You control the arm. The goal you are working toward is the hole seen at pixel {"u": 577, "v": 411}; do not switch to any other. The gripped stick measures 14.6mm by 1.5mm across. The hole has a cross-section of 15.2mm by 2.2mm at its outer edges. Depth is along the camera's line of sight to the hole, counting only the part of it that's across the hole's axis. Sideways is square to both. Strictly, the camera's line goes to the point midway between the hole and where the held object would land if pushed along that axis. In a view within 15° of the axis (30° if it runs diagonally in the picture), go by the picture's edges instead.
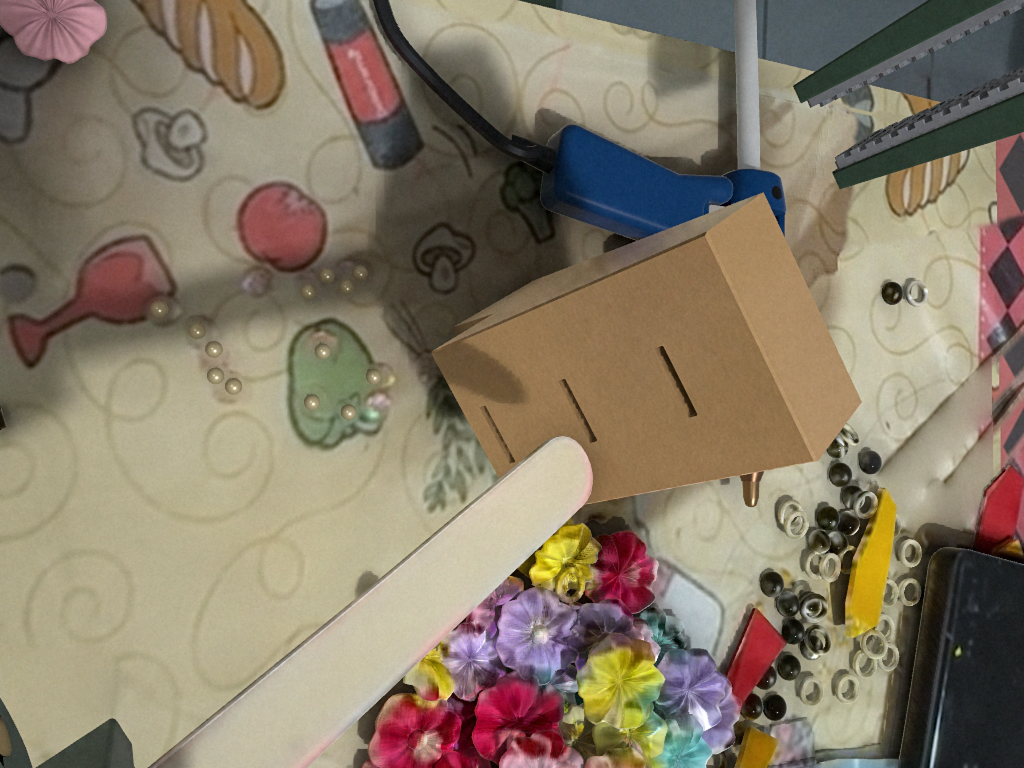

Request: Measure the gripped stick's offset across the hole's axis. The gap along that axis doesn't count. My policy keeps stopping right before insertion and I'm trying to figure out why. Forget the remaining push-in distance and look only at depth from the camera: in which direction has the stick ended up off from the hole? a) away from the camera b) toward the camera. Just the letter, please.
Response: b
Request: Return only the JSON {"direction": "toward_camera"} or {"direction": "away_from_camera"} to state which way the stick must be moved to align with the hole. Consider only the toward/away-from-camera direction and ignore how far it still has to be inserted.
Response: {"direction": "away_from_camera"}
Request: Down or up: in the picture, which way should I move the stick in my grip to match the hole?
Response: up
